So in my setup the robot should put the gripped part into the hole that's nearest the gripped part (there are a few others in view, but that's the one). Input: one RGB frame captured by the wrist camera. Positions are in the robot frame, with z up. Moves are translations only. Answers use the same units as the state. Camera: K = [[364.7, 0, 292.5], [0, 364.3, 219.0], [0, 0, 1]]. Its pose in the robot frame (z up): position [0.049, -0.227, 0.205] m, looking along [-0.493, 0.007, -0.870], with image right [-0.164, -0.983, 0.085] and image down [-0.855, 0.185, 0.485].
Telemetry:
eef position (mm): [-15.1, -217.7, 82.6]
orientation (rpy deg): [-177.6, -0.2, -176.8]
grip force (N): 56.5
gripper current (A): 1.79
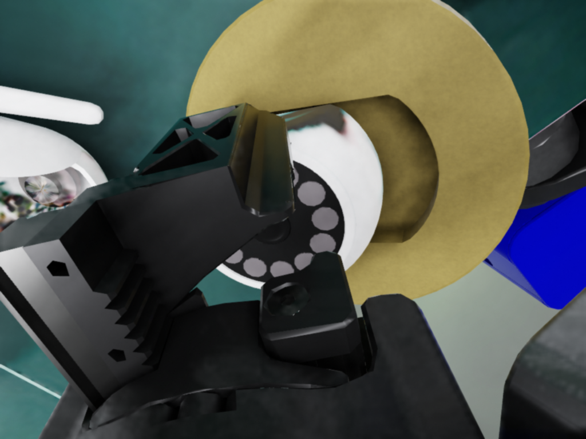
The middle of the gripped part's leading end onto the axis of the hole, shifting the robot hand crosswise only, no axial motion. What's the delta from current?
[-0.5, -17.5, 7.8]
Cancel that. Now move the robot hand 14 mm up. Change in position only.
[0.0, 0.0, 14.0]
